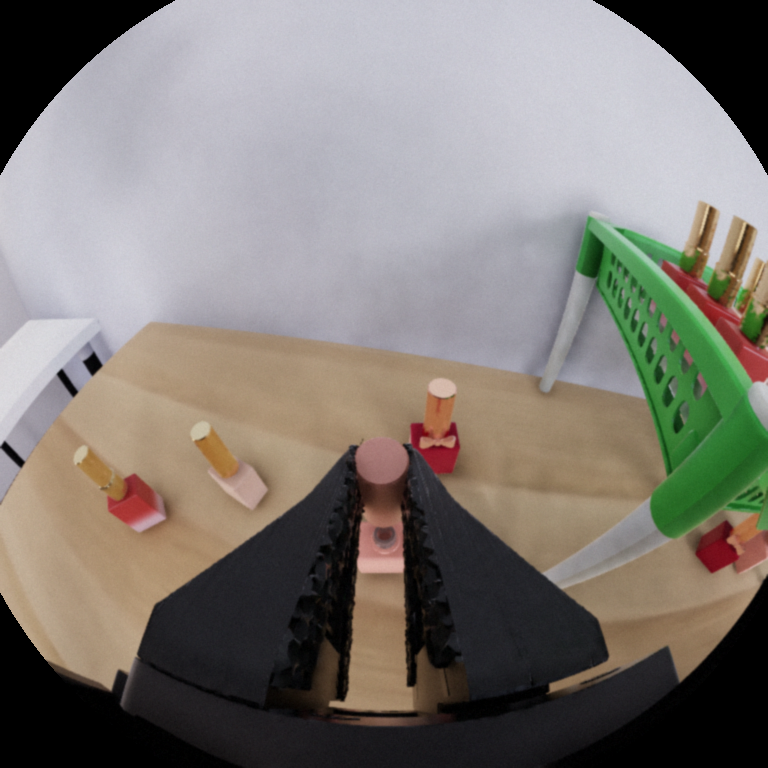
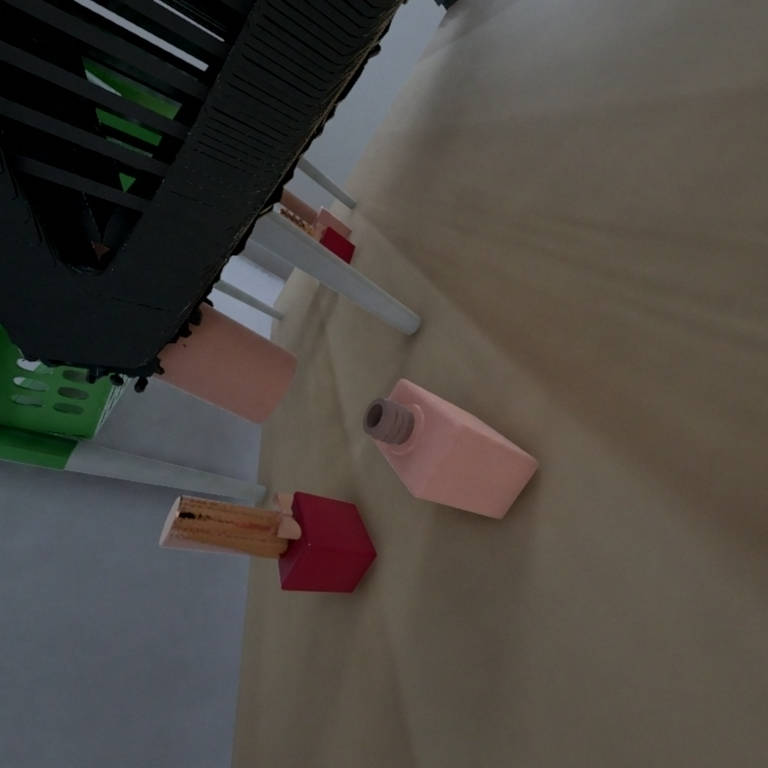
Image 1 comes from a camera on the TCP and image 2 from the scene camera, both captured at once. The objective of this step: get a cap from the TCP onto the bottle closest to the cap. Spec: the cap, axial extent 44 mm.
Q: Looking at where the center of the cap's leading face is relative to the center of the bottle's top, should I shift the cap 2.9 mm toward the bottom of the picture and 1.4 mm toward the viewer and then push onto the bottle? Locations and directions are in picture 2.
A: Not yet. That move goes the wrong way. Tilt the cap's rear end 6 deg toward the bottom of the picture, pivoting on its leading end. Move the cap 2.9 mm toward the top of the picture and 1.4 mm toward the viewer. Then guide it straight on.
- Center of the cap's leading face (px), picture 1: [383, 507]
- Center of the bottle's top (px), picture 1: [384, 533]
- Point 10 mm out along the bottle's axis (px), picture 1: [383, 527]
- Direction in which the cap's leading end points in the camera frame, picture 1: [0.01, 0.65, 0.76]
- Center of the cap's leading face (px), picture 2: [274, 388]
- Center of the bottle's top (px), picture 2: [374, 415]
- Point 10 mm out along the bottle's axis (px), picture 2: [342, 402]
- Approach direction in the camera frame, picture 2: [0.76, 0.38, 0.52]
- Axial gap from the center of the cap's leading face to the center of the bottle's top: 25.9 mm
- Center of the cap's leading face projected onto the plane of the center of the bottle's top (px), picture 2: [367, 424]
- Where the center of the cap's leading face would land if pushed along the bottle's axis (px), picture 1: [385, 527]
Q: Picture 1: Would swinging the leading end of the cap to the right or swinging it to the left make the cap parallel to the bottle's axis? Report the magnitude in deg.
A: 0 deg
